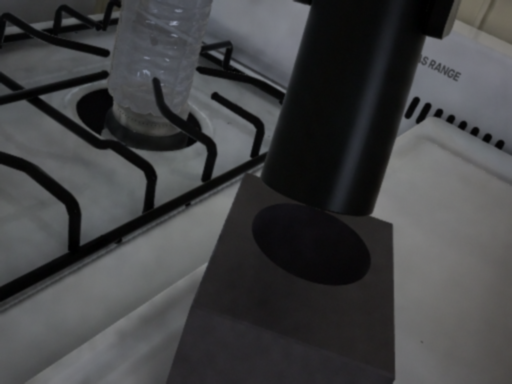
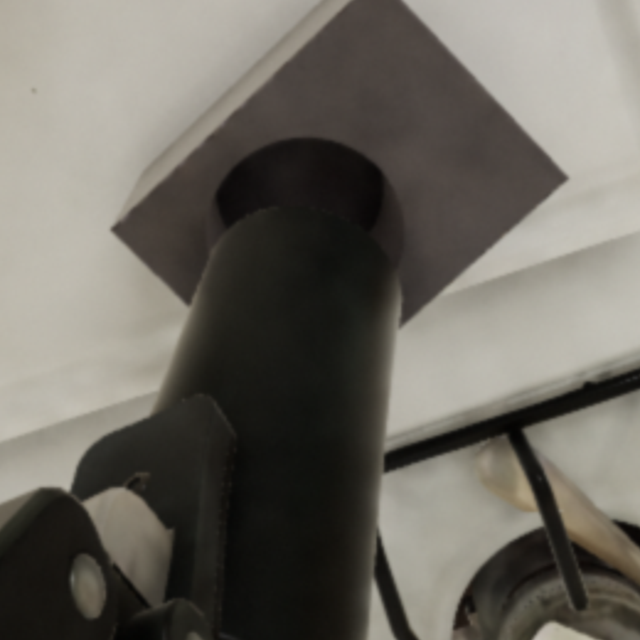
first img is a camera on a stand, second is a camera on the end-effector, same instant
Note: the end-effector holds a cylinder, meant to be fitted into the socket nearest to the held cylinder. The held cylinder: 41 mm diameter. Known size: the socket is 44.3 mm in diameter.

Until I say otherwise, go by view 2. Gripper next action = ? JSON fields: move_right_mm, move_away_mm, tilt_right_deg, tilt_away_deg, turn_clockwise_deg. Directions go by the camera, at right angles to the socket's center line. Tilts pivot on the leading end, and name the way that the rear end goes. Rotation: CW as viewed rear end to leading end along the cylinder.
{"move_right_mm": 2.0, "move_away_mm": -7.0, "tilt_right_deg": 12, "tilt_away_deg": -14, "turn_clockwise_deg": 0}
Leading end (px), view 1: [315, 195]
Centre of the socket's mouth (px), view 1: [311, 241]
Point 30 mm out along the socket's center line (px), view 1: [341, 171]
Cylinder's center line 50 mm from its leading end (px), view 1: [359, 53]
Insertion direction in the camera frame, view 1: [-0.28, 0.80, 0.53]
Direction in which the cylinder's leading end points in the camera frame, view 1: [-0.27, 0.93, 0.24]
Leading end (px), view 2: [302, 289]
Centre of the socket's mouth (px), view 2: [305, 234]
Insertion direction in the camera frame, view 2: [0.01, -0.16, 0.99]
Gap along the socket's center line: 15.0 mm
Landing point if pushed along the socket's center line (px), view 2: [299, 265]
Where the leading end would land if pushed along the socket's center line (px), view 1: [302, 228]

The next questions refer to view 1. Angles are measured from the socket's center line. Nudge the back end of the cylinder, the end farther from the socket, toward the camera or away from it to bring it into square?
Toward the camera

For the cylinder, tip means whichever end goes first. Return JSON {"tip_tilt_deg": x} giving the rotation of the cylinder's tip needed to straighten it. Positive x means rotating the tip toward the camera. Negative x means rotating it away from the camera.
{"tip_tilt_deg": -17.4}
